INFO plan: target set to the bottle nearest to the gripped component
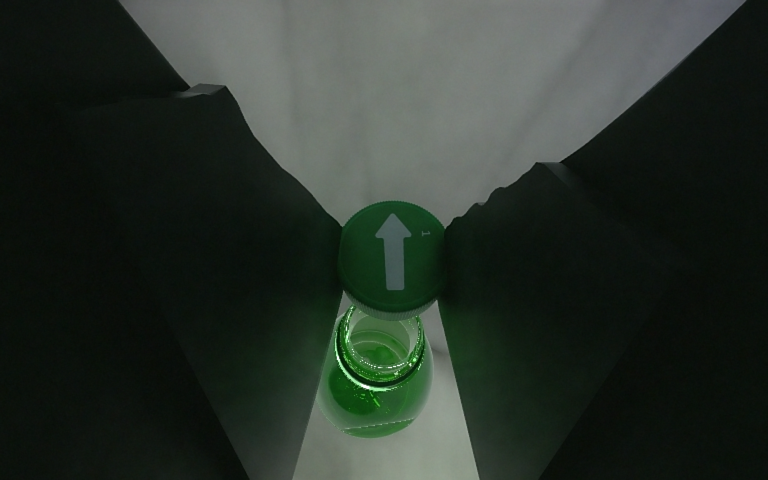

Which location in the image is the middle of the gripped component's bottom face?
[392, 266]
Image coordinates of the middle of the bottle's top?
[383, 328]
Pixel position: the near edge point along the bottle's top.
[373, 369]
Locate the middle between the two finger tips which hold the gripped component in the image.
[393, 227]
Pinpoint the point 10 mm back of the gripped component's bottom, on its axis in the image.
[393, 254]
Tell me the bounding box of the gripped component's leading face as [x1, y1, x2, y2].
[339, 219, 446, 321]
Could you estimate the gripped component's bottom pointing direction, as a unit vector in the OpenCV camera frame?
[0.00, 0.39, 0.92]
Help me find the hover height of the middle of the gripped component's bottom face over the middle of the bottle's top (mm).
19.1 mm
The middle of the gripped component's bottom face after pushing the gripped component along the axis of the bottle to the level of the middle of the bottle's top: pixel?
[386, 292]
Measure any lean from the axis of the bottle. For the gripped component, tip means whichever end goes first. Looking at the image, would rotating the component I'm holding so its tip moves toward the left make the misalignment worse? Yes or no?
No
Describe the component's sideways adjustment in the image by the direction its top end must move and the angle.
Right, 2°
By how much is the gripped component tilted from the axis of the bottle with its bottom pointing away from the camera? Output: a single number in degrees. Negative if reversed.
10
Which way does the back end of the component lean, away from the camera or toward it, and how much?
Toward the camera, 10 degrees.
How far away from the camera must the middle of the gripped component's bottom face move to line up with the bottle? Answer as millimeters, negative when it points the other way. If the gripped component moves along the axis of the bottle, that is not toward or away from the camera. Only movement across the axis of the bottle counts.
-11.8
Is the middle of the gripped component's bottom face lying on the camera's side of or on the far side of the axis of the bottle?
Far side
